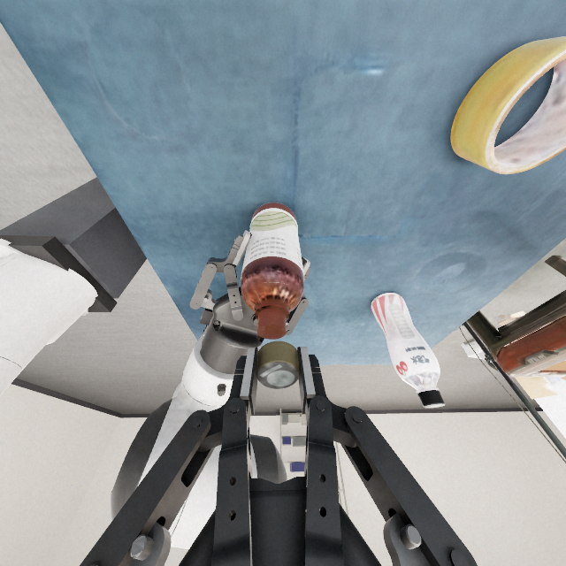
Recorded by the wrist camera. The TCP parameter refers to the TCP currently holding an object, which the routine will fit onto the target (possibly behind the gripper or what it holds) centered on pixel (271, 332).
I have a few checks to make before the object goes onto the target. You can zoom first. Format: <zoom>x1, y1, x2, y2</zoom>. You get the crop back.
<zoom>230, 290, 340, 400</zoom>
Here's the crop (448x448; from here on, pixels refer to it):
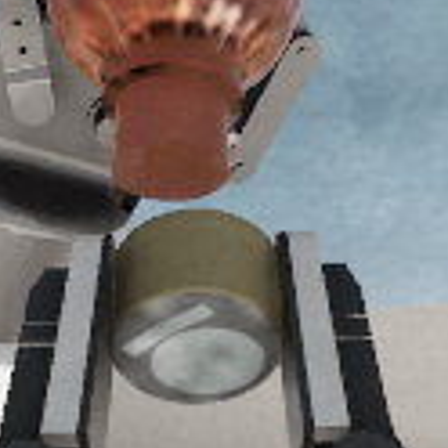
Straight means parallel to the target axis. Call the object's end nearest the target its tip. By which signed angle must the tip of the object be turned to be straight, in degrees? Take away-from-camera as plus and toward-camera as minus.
-18°
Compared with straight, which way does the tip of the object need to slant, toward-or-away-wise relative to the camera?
Toward the camera
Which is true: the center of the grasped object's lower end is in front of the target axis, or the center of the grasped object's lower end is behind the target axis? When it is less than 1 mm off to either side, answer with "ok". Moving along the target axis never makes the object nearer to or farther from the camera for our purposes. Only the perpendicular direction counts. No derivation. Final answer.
In front
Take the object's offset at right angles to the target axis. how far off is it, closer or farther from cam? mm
closer, 5.7 mm
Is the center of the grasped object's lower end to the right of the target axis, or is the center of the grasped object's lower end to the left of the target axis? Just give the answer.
Right
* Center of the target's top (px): (170, 173)
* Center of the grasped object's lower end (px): (196, 268)
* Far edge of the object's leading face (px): (194, 323)
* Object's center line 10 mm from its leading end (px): (196, 314)
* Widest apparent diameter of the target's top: 120 px
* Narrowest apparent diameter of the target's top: 60 px
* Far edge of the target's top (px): (171, 201)
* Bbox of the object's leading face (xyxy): [113, 207, 278, 323]
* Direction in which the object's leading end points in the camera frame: [-0.02, -0.48, 0.88]
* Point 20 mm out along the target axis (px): (168, 266)
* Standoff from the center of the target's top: 22.7 mm
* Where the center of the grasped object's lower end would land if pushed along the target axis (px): (197, 159)
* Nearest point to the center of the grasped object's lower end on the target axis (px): (167, 280)
